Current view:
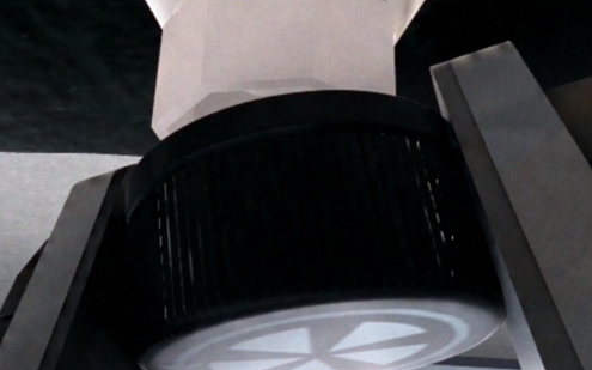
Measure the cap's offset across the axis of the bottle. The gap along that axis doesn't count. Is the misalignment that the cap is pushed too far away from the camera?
No
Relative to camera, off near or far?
Near
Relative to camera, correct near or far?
Far
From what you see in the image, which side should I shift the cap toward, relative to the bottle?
The left
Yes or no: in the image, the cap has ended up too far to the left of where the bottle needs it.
No
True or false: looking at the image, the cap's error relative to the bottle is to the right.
True
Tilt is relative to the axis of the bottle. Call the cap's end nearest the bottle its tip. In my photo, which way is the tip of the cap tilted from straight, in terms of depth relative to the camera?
Away from the camera
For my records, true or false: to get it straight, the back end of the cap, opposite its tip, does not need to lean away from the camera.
False
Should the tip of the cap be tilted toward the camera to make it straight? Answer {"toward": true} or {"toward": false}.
{"toward": true}
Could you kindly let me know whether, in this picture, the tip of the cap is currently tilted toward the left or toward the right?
The tip is tilted toward the left.
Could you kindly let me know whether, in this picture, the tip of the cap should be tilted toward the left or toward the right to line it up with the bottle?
The tip should be tilted toward the right.
